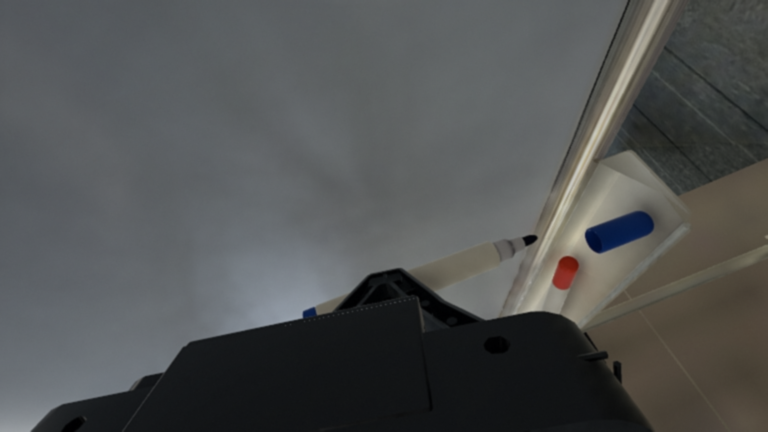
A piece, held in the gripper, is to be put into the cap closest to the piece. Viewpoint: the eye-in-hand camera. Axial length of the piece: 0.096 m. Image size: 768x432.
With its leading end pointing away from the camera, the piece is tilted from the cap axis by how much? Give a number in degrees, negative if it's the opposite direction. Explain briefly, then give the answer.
If it were straight, the piece would be seen about 67° from end-on
It's seen about 61° from end-on
Its back end leans 67 - 61 = 6° towards the camera, so its leading end points away from the camera
So: 6
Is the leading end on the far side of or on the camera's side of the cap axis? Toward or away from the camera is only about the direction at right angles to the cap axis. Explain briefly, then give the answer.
Leading end at (537, 236), cap at (593, 241)
Gap along the axis ≈ 18.8 mm
Pushed straight in, it lands at (578, 220)
Its miss has a component of 3.1 px away from the camera
Scale that way ≈ 1.34 px/mm
Offset = 3.1 / 1.34 = 2.3 mm
So: far side
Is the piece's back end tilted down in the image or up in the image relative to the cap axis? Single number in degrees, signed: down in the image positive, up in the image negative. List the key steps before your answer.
Leading end at (537, 236)
30 mm back along its center line: (470, 262)
If it were straight, that would be at (468, 264)
The difference has a component of 1.1 px up in the image
At about 2.6 px/mm, that's 1.1 / 2.6 = 0.4 mm
Its back end leans asin(0.4 / 30) = 1° that way, so its leading end points down in the image
So: -1
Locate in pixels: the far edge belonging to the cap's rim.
(587, 243)
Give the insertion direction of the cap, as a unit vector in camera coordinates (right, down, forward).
[0.93, -0.36, 0.07]
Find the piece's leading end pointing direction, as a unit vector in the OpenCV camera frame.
[0.93, -0.32, 0.17]
